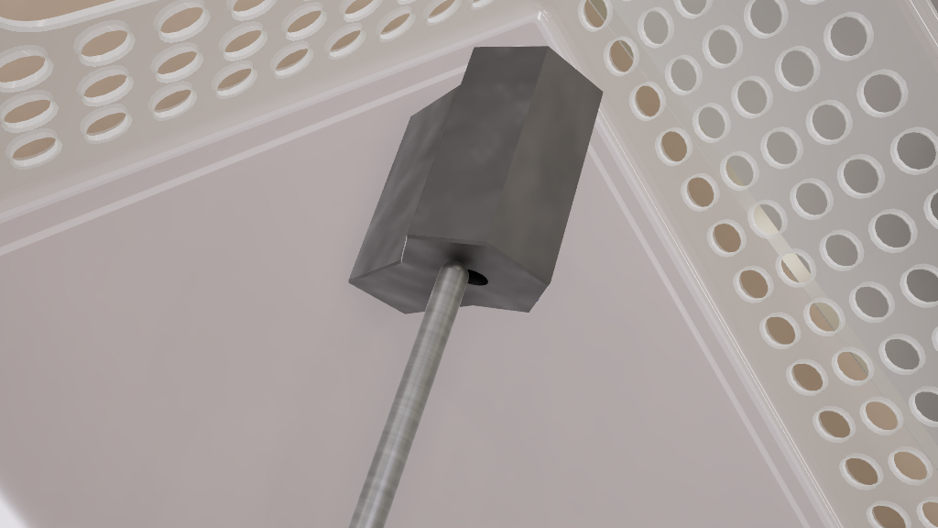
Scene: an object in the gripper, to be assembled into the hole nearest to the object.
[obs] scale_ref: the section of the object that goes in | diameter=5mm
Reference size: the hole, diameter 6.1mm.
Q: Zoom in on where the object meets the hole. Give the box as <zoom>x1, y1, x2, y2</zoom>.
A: <zoom>360, 190, 580, 410</zoom>
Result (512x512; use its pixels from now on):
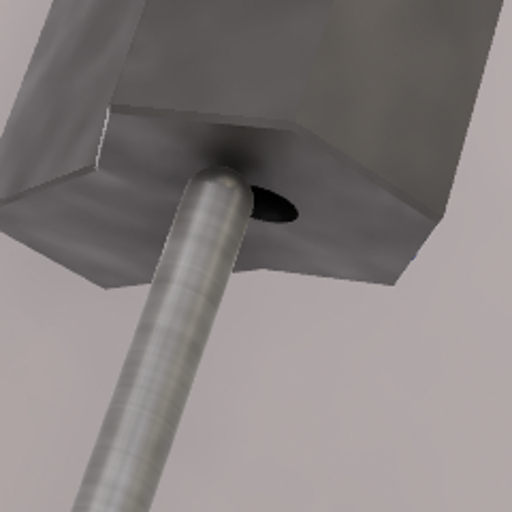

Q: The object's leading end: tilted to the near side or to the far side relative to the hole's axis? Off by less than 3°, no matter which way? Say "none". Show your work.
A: Leading end at (228,170)
20 mm back along its center line: (138,429)
If it were straight, that would be at (143,432)
The difference has a component of 0.5 px to the near side
At about 3.97 px/mm, that's 0.5 / 3.97 = 0.1 mm
Its tail end leans asin(0.1 / 20) = 0° that way
Answer: none

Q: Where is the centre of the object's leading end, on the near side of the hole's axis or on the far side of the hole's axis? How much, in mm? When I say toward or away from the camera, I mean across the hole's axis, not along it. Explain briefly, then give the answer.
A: Leading end at (228,170), hole at (258,203)
Gap along the axis ≈ 0.1 mm
Pushed straight in, it lands at (229,169)
Its miss has a component of 23.6 px to the near side
Scale that way ≈ 5.37 px/mm
Offset = 23.6 / 5.37 = 4.4 mm
Answer: Near side, 4.4 mm

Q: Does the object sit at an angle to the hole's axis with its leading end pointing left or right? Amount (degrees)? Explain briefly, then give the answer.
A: Leading end at (228,170)
20 mm back along its center line: (138,429)
If it were straight, that would be at (143,432)
The difference has a component of 5.0 px left
At about 14.94 px/mm, that's 5.0 / 14.94 = 0.3 mm
Its tail end leans asin(0.3 / 20) = 1° that way, so its leading end points right
Answer: Right, 1°

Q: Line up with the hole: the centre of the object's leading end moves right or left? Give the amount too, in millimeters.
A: Right, 2.7 mm

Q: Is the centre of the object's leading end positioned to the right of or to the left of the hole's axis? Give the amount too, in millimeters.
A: Left, 2.7 mm
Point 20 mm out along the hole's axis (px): (176,459)
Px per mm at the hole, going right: 13.7
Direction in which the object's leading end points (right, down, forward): [0.30, -0.87, 0.40]
